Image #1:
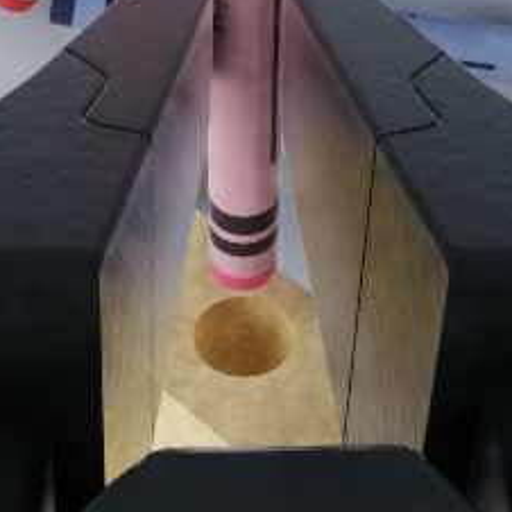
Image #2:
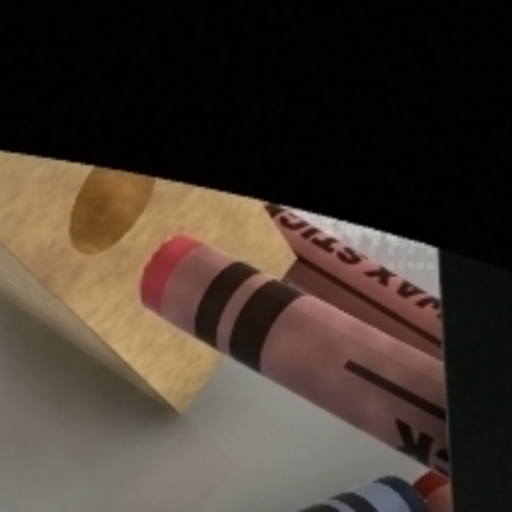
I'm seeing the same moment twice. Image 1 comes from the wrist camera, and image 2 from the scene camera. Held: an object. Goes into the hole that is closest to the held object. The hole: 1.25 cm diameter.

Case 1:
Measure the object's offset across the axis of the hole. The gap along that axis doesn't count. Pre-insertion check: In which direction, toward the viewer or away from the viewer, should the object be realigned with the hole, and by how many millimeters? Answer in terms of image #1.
Toward the viewer, 5 mm

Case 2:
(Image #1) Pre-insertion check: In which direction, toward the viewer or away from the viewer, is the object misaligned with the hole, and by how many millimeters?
Away from the viewer, 5 mm

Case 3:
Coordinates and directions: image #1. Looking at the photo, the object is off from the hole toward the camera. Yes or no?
No

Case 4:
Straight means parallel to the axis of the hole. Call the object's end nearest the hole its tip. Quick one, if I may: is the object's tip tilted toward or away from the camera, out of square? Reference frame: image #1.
Away

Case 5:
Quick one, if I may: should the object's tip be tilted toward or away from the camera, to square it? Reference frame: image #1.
Toward
